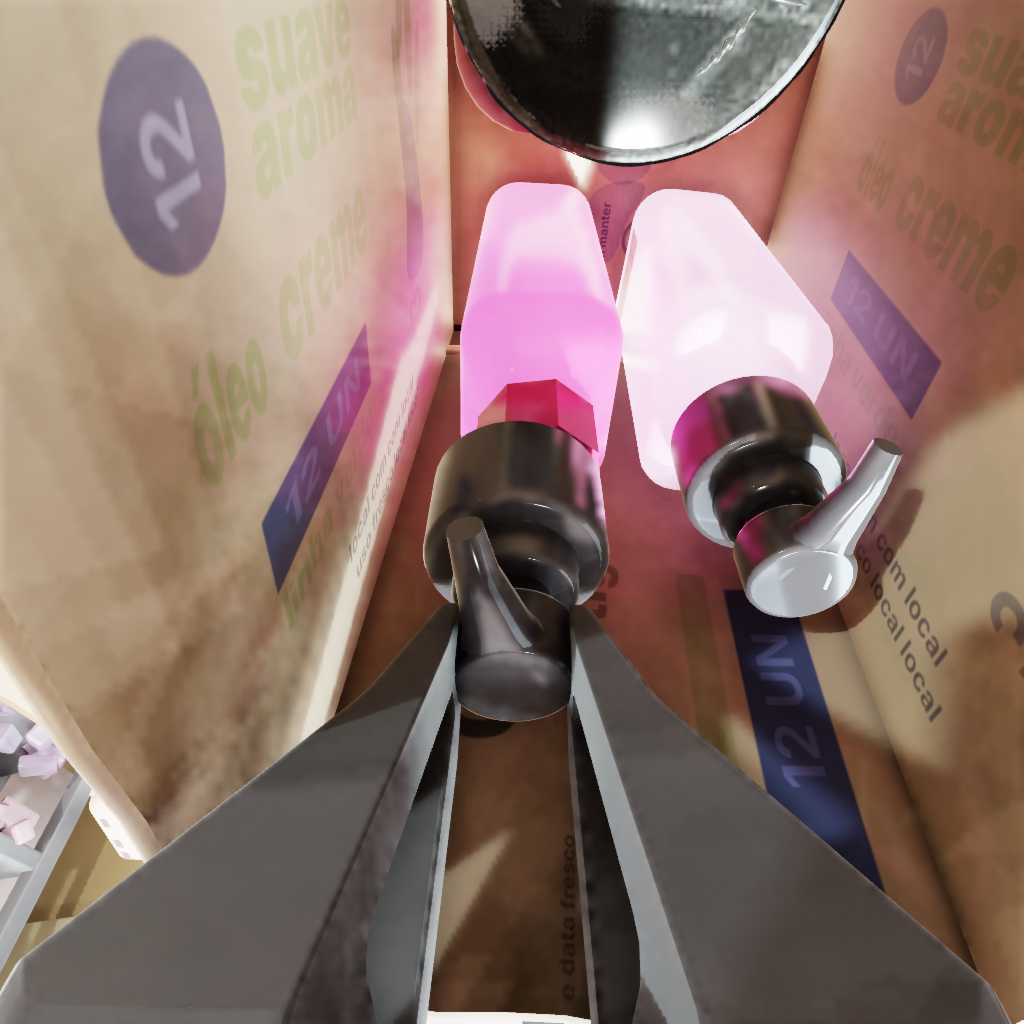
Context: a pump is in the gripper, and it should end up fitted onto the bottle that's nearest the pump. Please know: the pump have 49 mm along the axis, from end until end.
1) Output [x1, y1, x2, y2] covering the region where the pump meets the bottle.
[190, 310, 710, 830]
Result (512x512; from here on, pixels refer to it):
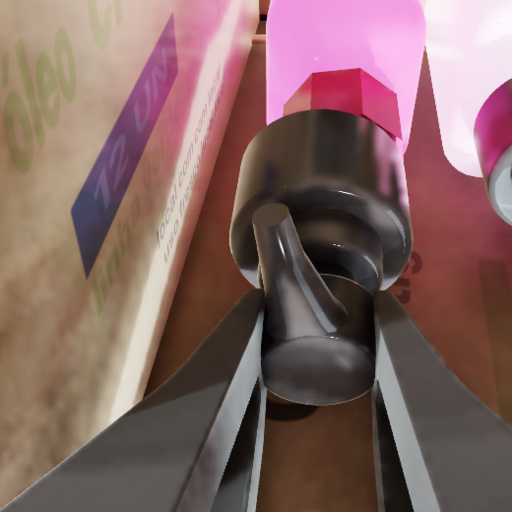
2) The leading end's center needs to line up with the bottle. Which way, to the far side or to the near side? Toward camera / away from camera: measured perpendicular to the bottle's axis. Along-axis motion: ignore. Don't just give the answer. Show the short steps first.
Leading end at [322, 177], bottle at [342, 166]
Gap along the axis ≈ 8.6 mm
Pushed straight on, it lands at [323, 153]
Its miss has a component of 12.9 px to the near side
Scale that way ≈ 3.49 px/mm
Offset = 12.9 / 3.49 = 3.7 mm
Answer: Far side
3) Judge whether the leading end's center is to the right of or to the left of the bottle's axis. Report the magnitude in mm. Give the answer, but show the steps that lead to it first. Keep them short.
Leading end at [322, 177], bottle at [342, 166]
Gap along the axis ≈ 8.6 mm
Pushed straight on, it lands at [323, 153]
Its miss has a component of 19.6 px left
Scale that way ≈ 4.41 px/mm
Offset = 19.6 / 4.41 = 4.4 mm
Answer: 4.4 mm left
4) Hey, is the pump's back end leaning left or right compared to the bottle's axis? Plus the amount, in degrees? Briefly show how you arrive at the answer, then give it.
Leading end at [322, 177]
30 mm back along its center line: [320, 282]
If it were straight, that would be at [319, 282]
The difference has a component of 0.8 px right
At about 5.5 px/mm, that's 0.8 / 5.5 = 0.1 mm
Its back end leans asin(0.1 / 30) = 0° that way
Answer: 0°
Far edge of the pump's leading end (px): [322, 236]
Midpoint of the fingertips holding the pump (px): [319, 316]
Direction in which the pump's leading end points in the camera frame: [0.02, -0.66, 0.75]
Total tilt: 0°
